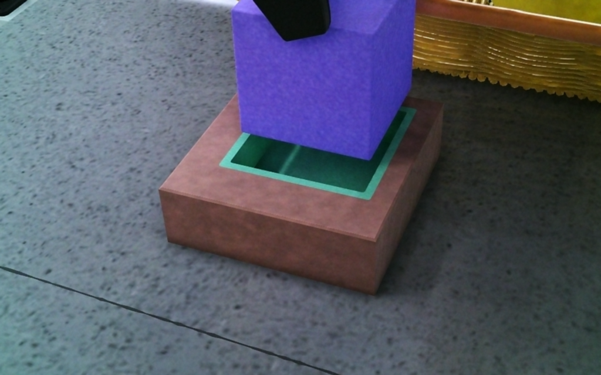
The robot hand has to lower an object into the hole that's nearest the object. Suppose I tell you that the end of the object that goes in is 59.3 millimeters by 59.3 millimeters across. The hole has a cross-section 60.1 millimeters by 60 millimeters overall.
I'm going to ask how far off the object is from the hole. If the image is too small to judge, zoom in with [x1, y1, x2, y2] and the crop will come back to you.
[170, 0, 540, 370]
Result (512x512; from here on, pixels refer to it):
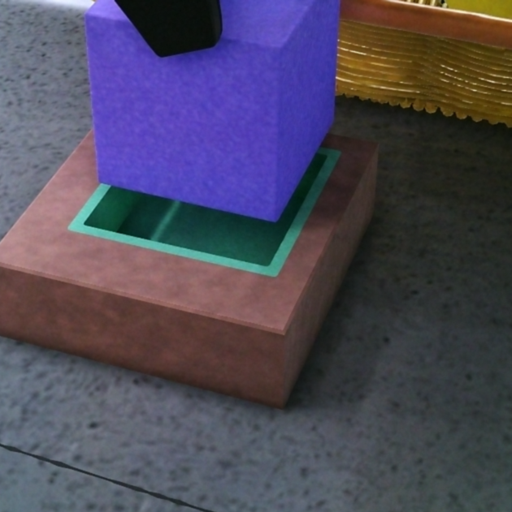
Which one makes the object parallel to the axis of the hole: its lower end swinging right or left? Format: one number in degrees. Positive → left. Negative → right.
-0.6
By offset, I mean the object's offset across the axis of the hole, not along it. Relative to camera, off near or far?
Far
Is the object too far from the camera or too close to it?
Too far from the camera, by 15 mm.
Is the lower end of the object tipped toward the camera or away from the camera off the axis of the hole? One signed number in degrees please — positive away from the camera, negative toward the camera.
-0.2
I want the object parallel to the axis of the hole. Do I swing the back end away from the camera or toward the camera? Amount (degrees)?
Toward, 0.2°
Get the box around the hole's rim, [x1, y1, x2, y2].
[81, 122, 328, 267]
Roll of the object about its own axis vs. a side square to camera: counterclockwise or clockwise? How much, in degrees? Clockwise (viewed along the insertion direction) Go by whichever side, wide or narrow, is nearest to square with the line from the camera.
Clockwise, 21.2°
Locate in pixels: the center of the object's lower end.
(219, 151)
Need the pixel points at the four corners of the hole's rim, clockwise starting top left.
(158, 122), (328, 154), (268, 267), (81, 225)
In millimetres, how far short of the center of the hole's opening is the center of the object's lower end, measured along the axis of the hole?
4 mm
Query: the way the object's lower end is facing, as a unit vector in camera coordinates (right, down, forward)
[0.03, 0.77, 0.63]
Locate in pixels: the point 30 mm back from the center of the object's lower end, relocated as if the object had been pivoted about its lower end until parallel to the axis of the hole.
(217, 71)
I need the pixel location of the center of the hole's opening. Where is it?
(209, 188)
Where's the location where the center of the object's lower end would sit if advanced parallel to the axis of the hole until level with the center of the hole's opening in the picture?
(219, 160)
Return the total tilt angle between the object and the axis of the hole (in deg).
0.6°
